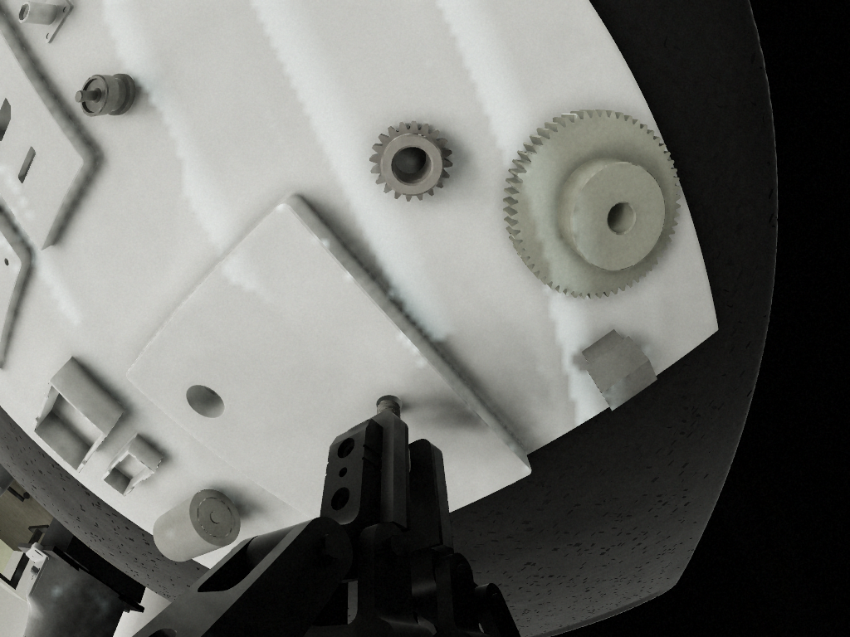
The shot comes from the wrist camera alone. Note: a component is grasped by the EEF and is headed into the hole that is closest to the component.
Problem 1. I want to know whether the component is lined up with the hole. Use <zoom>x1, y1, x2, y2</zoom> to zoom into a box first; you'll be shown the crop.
<zoom>340, 360, 440, 460</zoom>
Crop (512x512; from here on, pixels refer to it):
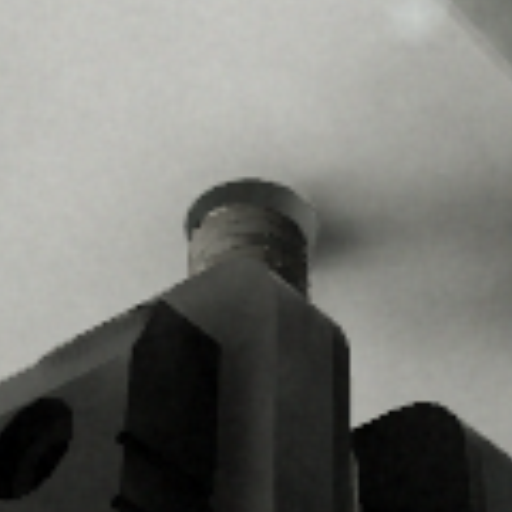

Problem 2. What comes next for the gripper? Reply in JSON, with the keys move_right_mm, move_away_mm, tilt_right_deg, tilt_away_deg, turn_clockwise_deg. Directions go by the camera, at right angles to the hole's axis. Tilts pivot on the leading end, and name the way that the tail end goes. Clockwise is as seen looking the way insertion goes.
{"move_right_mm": 0.2, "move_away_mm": 0.0, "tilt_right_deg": -1, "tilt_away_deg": -2, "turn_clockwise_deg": 0}
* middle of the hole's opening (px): x=251, y=229
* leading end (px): x=247, y=242
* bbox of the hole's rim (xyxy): [187, 181, 315, 276]
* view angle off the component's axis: 44 deg
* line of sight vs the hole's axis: 42 deg
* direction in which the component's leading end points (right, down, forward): [-0.08, -0.51, 0.86]
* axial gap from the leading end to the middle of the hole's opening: 1.3 mm
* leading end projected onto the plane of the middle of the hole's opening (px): x=247, y=229
